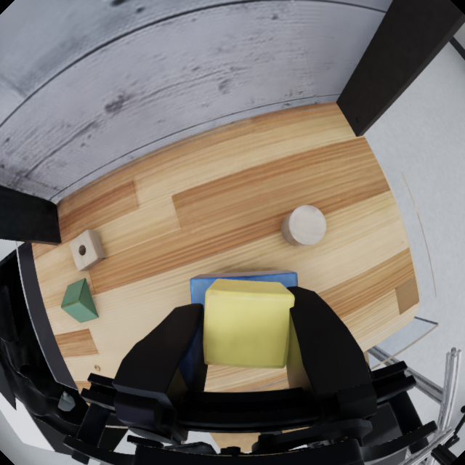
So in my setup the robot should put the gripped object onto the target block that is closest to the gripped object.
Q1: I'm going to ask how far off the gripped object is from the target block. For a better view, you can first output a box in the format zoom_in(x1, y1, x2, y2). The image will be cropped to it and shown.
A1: zoom_in(130, 220, 340, 430)
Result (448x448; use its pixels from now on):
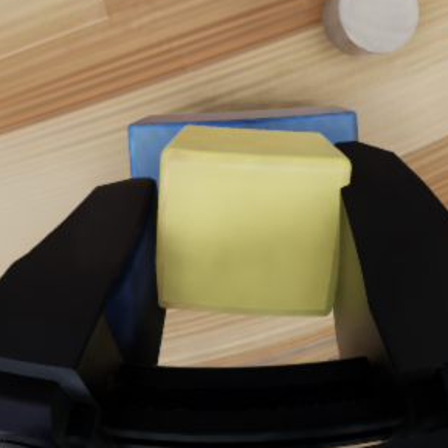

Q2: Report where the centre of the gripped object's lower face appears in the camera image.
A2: (248,192)

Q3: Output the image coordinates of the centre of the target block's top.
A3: (245,173)

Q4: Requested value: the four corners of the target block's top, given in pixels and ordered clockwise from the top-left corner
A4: (125,123), (358,110), (361,215), (134,228)

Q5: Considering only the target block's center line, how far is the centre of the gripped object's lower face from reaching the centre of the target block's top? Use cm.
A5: Hard to tell from nearly end-on: about 1.00 to 2.30 cm. A side view would settle it.

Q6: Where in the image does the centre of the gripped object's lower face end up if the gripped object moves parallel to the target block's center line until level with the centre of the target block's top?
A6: (246,175)

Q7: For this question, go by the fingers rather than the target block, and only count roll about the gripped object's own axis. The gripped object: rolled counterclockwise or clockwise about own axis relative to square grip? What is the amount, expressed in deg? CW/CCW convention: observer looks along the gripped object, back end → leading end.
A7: 7° clockwise

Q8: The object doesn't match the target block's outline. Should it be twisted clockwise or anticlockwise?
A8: anticlockwise

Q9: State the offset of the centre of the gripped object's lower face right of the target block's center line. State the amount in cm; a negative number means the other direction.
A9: +0.04

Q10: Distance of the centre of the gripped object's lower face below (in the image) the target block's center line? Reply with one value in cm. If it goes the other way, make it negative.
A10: +0.04

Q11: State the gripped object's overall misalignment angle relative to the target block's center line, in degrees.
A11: 1
